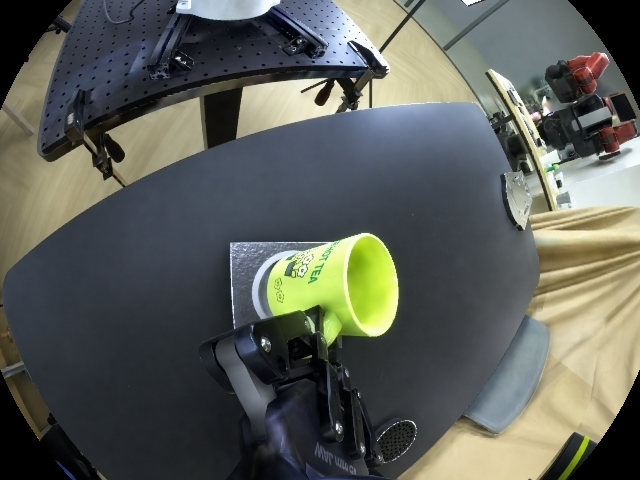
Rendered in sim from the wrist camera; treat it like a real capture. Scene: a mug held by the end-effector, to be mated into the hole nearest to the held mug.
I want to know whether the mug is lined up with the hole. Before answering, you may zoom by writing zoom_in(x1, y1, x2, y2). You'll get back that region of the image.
zoom_in(230, 180, 430, 380)
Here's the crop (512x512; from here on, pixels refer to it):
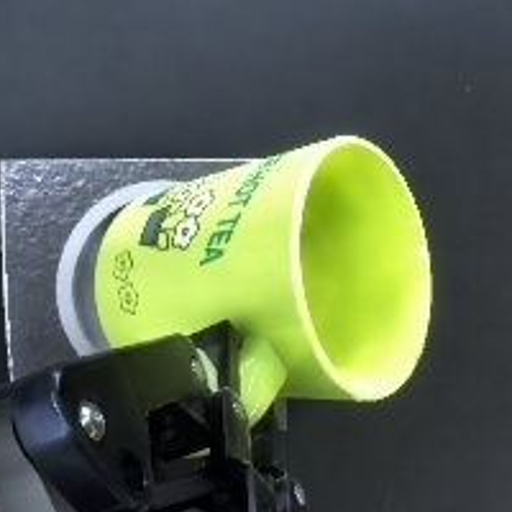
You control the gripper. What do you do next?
Swing the mug's rear end 13° down in the image and 23° toward the camera, pivoting on its leading end. Move the mug 0.1 cm down in the image and 0.1 cm away from the camera. Then push it straight in.
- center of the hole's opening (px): (166, 288)
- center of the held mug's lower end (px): (175, 289)
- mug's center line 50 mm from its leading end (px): (266, 279)
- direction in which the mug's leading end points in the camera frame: [-0.73, 0.22, 0.65]
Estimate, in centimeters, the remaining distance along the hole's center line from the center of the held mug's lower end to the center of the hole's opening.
Unclear from this far: about 0 to 2.3 cm. A closer look would help.
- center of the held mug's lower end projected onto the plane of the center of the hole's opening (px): (164, 286)
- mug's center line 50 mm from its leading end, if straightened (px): (216, 298)
